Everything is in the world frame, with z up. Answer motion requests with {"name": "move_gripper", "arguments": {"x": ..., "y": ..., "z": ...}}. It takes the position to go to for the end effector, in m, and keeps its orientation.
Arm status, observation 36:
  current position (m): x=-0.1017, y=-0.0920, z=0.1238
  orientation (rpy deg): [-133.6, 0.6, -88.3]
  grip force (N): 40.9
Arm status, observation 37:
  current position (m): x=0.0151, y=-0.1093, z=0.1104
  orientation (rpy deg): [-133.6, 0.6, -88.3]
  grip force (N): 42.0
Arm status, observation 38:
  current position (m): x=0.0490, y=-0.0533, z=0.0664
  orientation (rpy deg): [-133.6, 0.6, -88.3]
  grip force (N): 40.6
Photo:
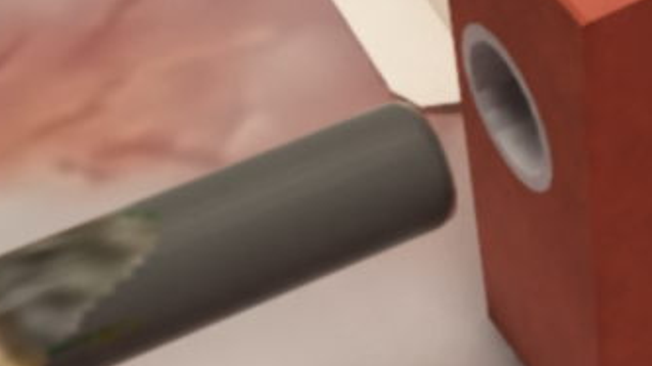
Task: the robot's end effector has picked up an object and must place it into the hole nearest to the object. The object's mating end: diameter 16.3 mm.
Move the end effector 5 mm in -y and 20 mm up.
{"name": "move_gripper", "arguments": {"x": 0.0490, "y": -0.0583, "z": 0.0864}}
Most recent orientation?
[-133.6, 0.6, -88.3]
